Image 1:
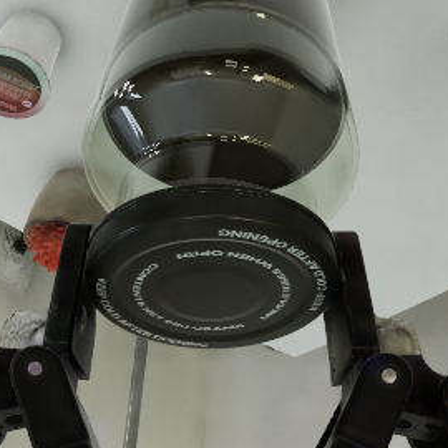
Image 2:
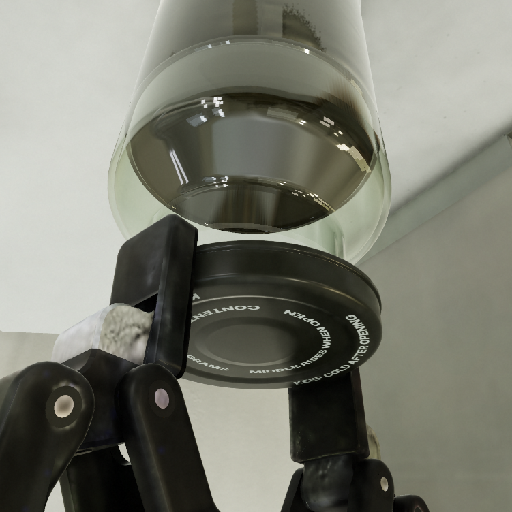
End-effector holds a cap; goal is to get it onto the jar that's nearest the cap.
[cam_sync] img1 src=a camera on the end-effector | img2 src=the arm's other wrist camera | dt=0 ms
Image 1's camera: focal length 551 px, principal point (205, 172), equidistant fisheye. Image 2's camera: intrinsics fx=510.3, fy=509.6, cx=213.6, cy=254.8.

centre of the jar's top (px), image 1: (214, 248)
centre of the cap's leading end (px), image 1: (211, 265)
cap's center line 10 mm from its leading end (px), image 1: (211, 298)
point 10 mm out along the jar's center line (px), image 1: (212, 278)
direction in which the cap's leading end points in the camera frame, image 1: [0.01, -0.73, 0.68]
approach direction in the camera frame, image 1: [0.06, -0.73, 0.68]
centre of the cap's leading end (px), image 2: (251, 312)
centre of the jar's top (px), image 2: (240, 290)
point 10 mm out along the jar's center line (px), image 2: (238, 321)
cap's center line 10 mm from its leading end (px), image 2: (251, 346)
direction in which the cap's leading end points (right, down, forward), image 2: [0.05, -0.82, 0.57]
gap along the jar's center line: 9.1 mm
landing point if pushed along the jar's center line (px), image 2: (252, 284)
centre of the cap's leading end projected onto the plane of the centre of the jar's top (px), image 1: (213, 238)

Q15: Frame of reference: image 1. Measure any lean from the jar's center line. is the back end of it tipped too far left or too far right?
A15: right

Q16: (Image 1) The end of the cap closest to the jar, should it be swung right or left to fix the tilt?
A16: It should be swung right.

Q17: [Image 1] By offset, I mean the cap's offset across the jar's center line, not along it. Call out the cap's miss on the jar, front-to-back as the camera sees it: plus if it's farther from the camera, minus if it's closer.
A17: -4.9 mm

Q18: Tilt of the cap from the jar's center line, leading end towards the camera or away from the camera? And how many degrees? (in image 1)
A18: towards, 0.2°

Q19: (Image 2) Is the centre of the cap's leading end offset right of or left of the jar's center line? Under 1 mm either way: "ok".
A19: right

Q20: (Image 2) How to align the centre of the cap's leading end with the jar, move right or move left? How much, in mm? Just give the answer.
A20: left, 3.4 mm
